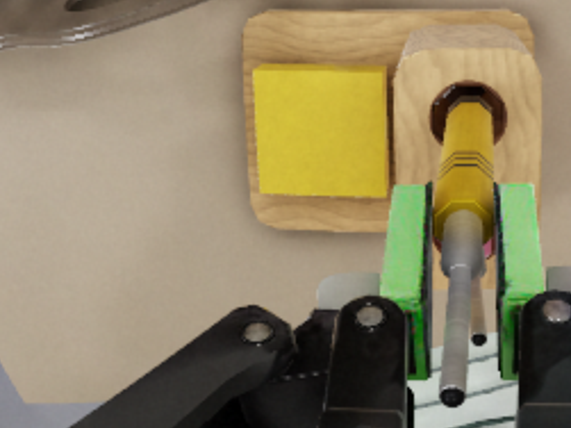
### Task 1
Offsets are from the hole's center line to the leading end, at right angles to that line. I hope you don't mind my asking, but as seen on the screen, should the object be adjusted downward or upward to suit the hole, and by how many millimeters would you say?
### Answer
Downward, 1.9 mm

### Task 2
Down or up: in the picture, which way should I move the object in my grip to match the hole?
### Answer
down

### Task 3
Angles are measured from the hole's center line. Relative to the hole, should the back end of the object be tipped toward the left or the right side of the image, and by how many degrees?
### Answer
Toward the right side, 3 degrees

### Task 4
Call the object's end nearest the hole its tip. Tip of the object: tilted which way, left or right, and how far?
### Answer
3° to the right

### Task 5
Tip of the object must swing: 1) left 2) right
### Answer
1

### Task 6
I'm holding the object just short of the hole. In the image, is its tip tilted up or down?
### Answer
Up
